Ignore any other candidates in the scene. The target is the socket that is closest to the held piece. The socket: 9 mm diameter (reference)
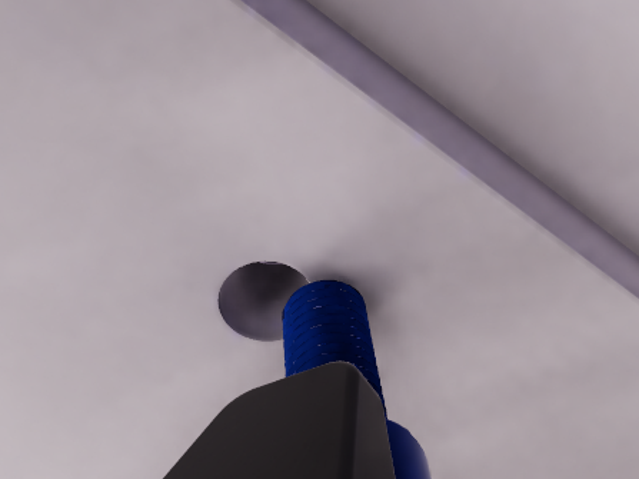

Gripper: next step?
Swing the held piece's tail end 4 deg to the left, pivoting on its leading end. Move the held piece 5.6 mm to the left. Then guide it straight in.
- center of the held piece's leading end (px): (324,311)
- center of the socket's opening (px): (266,303)
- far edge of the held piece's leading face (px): (322,346)
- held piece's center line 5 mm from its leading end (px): (328,345)
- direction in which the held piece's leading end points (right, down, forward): [-0.09, -0.39, 0.92]
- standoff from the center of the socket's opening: 1.3 mm
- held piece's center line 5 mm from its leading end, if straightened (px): (324,345)
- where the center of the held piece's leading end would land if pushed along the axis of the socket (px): (324,303)
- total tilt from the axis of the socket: 4 deg
